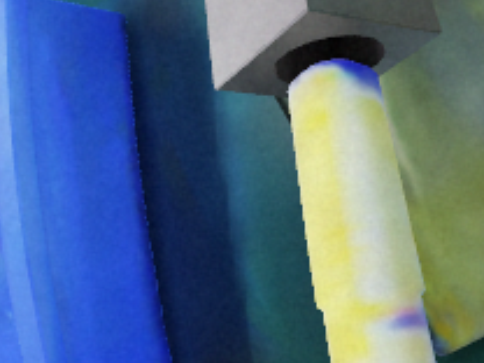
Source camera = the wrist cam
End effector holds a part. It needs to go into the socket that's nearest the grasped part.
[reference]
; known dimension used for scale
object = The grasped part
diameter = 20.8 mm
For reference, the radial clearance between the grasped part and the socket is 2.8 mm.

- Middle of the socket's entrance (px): (330, 62)
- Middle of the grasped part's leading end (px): (332, 76)
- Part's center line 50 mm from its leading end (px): (369, 285)
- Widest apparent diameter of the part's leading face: 77 px
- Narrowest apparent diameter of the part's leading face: 38 px
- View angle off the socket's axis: 66.1°
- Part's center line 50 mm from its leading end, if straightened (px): (380, 286)
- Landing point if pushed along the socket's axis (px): (329, 63)

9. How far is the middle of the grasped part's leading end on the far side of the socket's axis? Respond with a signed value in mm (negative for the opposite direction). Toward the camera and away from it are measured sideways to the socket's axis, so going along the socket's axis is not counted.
0

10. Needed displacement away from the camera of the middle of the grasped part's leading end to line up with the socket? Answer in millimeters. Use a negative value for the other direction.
0

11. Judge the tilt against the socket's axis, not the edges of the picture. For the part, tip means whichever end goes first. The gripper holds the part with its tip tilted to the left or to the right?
The tip is tilted to the right.

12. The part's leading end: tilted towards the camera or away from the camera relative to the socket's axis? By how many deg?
Away, 7.6°

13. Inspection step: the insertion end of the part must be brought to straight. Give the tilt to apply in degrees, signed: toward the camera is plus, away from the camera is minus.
7.6°
